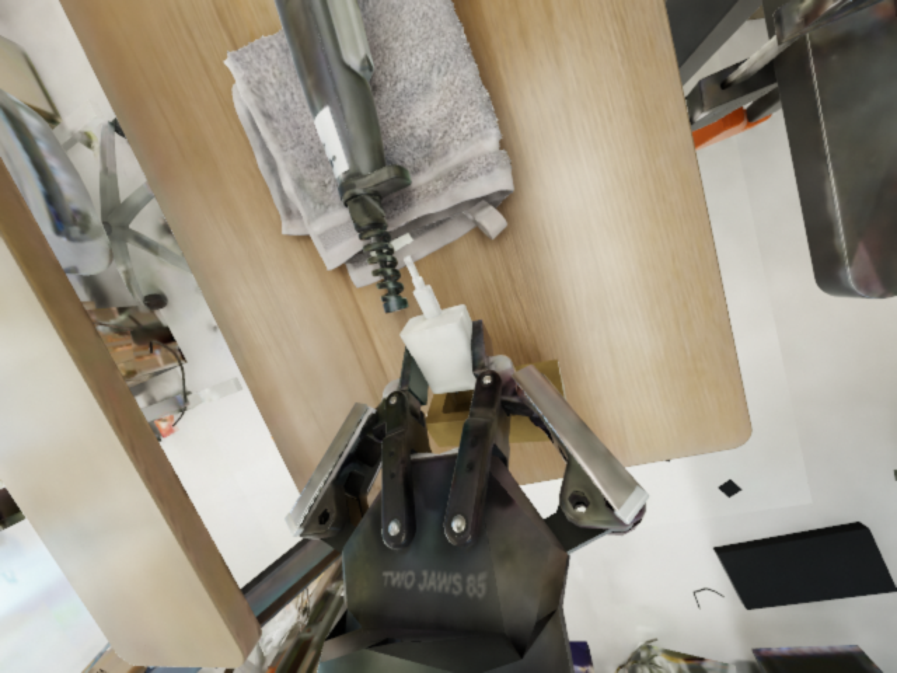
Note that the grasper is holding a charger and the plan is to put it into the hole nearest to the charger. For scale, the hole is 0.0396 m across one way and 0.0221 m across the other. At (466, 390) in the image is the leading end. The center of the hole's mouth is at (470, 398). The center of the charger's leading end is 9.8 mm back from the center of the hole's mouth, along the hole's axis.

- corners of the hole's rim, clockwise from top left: (447, 389), (499, 382), (497, 407), (441, 414)
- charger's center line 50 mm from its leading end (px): (436, 328)
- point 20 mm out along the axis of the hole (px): (459, 377)
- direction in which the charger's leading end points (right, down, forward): [0.38, 0.80, 0.47]
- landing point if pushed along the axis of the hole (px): (471, 400)
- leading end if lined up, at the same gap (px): (465, 388)
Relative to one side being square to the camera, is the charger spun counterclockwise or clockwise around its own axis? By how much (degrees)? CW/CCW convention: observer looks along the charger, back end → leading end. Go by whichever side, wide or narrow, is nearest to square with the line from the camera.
clockwise, 28.8°
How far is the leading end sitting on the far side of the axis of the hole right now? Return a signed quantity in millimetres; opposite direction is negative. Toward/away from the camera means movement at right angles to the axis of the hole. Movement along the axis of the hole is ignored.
-2
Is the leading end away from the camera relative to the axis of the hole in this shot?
no
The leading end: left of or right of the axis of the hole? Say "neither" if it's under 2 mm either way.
neither
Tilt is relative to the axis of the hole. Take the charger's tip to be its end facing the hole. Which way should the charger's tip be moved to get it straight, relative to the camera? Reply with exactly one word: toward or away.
away
